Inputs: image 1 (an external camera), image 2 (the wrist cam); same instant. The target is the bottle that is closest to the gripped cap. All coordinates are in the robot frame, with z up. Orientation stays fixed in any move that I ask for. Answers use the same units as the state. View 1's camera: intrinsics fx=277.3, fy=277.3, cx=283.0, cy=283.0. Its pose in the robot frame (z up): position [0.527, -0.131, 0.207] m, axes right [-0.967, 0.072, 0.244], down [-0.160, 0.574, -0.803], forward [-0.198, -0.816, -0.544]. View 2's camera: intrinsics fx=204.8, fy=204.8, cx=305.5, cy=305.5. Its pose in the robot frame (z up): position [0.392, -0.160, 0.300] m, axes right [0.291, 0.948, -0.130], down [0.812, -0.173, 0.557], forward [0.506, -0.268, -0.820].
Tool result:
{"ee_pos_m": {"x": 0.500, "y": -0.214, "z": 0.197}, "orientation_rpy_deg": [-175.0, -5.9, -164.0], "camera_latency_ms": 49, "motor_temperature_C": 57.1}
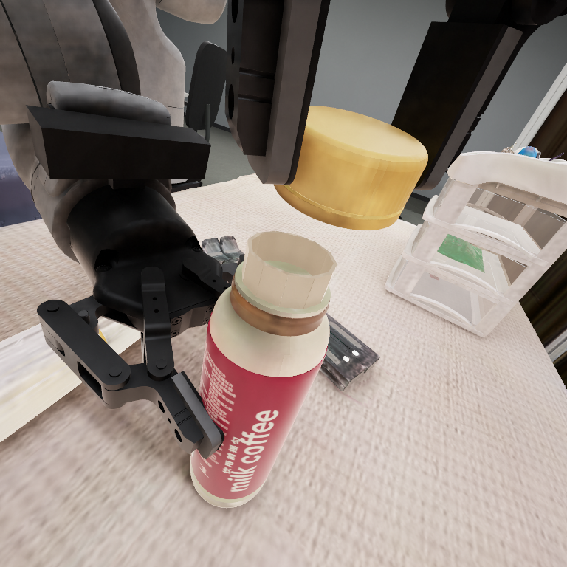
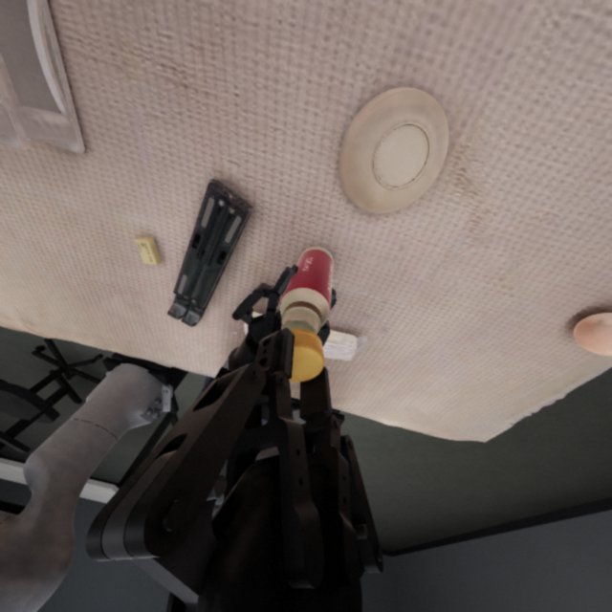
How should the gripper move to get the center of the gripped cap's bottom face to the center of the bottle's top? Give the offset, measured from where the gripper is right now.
{"x": 0.006, "y": -0.005, "z": -0.025}
